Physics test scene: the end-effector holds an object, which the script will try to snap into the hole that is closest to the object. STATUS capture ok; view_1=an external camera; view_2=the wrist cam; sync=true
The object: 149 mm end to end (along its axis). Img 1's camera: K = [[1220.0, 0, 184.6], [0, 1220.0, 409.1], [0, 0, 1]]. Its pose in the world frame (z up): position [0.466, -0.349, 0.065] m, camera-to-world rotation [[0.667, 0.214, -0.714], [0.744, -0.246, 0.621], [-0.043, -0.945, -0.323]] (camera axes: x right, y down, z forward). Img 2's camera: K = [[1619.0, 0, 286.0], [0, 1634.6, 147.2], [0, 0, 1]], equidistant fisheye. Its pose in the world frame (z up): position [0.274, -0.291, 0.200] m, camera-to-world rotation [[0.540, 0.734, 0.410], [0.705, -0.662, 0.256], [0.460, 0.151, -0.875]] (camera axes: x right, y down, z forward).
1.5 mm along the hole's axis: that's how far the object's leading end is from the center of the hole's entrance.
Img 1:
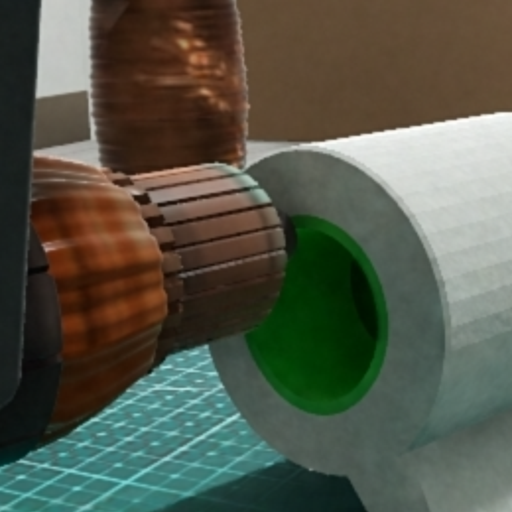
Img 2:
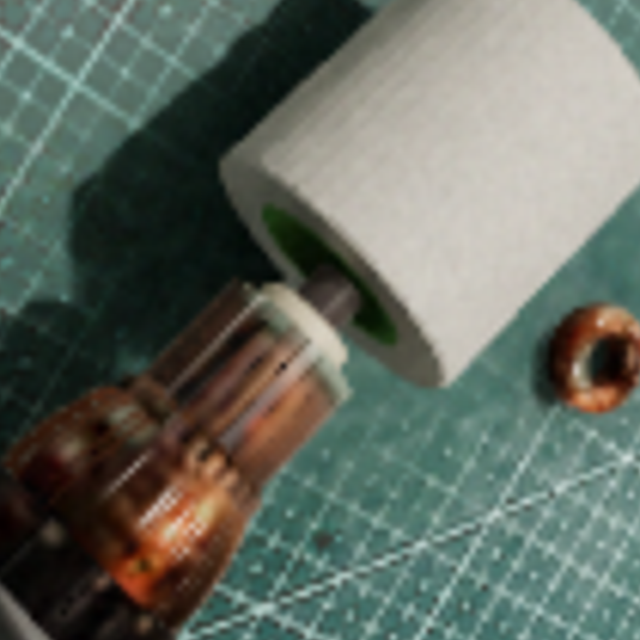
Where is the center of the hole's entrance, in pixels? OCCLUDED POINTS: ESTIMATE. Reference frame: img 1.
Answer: (310, 317)
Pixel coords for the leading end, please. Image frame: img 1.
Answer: (278, 236)
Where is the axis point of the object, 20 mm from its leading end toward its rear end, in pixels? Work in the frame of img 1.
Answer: (150, 266)
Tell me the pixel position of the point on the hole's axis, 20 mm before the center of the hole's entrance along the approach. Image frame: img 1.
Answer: (183, 354)
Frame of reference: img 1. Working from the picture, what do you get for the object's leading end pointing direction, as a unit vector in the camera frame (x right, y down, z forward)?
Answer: [0.72, -0.25, 0.64]
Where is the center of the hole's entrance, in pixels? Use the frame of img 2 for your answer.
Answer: (329, 276)
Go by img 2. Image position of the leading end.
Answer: (343, 282)
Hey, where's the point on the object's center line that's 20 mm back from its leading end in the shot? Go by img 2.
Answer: (225, 404)
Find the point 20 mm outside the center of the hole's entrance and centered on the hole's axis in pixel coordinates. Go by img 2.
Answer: (214, 389)
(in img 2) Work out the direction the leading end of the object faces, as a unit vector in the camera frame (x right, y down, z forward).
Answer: [0.69, -0.68, 0.24]
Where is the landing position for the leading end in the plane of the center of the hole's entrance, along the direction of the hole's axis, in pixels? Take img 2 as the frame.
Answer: (352, 273)
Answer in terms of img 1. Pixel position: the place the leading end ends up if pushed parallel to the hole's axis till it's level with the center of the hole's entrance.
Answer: (287, 234)
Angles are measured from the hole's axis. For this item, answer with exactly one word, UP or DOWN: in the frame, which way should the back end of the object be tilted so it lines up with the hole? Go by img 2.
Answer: UP
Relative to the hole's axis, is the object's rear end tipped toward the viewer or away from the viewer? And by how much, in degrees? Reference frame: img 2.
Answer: 1° away
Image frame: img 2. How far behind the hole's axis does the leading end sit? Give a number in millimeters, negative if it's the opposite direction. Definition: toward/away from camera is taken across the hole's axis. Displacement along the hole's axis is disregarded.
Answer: -9.9
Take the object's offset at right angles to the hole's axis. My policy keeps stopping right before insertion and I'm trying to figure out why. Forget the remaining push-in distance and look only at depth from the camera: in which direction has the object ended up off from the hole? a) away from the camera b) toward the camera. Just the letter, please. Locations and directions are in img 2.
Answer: b
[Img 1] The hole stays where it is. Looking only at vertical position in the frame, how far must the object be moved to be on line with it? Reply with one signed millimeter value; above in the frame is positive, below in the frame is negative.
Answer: -10.0 mm
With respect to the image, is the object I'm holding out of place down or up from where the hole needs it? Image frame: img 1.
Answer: up
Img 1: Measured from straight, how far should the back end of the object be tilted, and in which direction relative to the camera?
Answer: 2°, away from the camera
